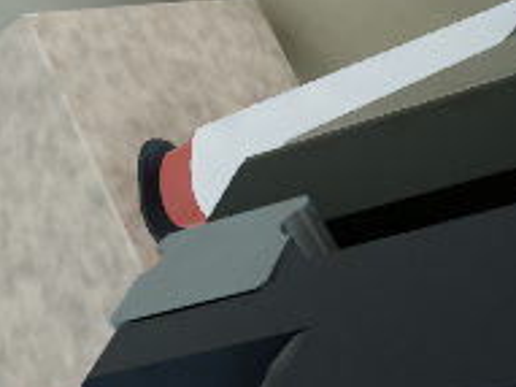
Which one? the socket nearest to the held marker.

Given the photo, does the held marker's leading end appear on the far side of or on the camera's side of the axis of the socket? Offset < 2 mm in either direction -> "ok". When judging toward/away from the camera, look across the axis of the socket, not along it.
Camera's side

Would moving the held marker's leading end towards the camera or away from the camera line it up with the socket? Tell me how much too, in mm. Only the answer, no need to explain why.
6.3 mm away

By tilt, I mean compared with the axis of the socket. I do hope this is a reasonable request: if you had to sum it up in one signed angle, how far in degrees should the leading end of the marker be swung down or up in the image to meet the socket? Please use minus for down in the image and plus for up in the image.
-12°
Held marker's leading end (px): (178, 192)
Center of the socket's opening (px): (181, 201)
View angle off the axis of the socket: 53°
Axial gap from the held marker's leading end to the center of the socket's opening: 5.1 mm
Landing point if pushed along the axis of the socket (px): (152, 211)
